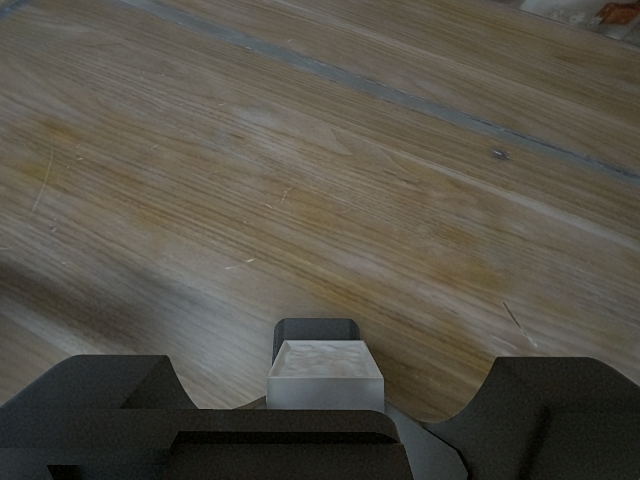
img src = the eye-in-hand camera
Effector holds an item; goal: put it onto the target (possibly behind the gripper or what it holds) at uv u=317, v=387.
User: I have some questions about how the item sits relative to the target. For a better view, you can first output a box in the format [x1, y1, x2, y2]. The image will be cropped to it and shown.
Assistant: [190, 220, 450, 480]
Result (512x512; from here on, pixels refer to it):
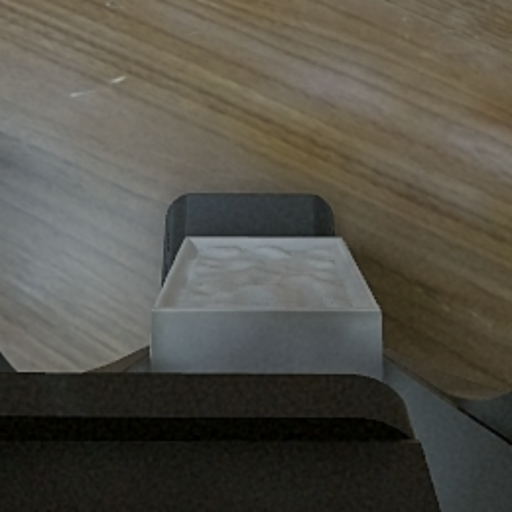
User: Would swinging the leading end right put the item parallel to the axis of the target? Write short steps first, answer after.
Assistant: Leading end at (263, 319)
20 mm back along its center line: (264, 352)
If it were straight, that would be at (268, 330)
The difference has a component of 3.6 px left
At about 3.4 px/mm, that's 3.6 / 3.4 = 1.1 mm
Its back end leans asin(1.1 / 20) = 3° that way, so its leading end points right
Answer: no
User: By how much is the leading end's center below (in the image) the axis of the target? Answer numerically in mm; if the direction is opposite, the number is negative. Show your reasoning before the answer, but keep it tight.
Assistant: Leading end at (263, 319), target at (250, 329)
Gap along the axis ≈ 9.7 mm
Pushed straight on, it lands at (261, 314)
Its miss has a component of 15.0 px up in the image
Scale that way ≈ 3.27 px/mm
Offset = 15.0 / 3.27 = 4.6 mm
Answer: -4.6
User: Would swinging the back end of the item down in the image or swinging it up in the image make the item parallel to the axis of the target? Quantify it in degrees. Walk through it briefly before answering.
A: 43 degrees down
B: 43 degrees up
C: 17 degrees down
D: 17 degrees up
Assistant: Leading end at (263, 319)
20 mm back along its center line: (264, 352)
If it were straight, that would be at (268, 330)
The difference has a component of 22.8 px down in the image
At about 3.94 px/mm, that's 22.8 / 3.94 = 5.8 mm
Its back end leans asin(5.8 / 20) = 17° that way, so its leading end points up in the image
Answer: D
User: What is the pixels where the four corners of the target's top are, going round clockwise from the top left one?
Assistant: (182, 192), (318, 193), (331, 494), (166, 498)
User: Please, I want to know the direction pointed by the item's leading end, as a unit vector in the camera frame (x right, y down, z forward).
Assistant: [0.00, 0.08, 1.00]
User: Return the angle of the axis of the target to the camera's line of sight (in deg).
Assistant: 10
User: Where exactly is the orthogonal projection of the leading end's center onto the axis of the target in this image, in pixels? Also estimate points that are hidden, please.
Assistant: (251, 335)
